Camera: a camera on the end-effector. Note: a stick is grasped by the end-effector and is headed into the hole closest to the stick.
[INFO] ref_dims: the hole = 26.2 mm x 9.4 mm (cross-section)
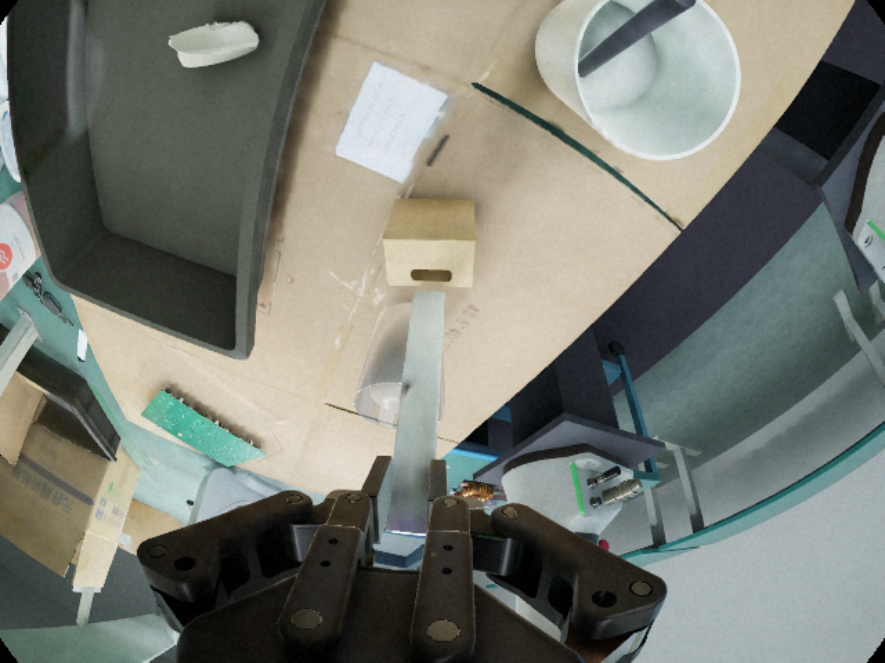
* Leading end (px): [429, 293]
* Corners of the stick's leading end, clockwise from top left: [413, 291], [444, 290], [444, 294], [414, 296]
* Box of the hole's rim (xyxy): [410, 269, 451, 281]
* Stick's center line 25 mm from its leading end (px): [426, 320]
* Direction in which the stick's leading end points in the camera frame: [0.05, -0.74, 0.68]
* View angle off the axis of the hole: 38°
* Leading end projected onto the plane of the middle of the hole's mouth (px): [429, 291]
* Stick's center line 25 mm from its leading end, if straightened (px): [426, 320]
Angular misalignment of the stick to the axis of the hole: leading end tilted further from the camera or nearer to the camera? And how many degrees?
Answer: 1° nearer
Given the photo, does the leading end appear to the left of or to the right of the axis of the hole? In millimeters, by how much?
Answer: 0 mm
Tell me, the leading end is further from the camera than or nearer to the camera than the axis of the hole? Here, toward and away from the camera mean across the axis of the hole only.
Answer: Further
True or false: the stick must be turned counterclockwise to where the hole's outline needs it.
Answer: False
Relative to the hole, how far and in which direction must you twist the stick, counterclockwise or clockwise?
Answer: Twist it 6° clockwise.
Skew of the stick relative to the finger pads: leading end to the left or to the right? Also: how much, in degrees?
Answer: 1° right
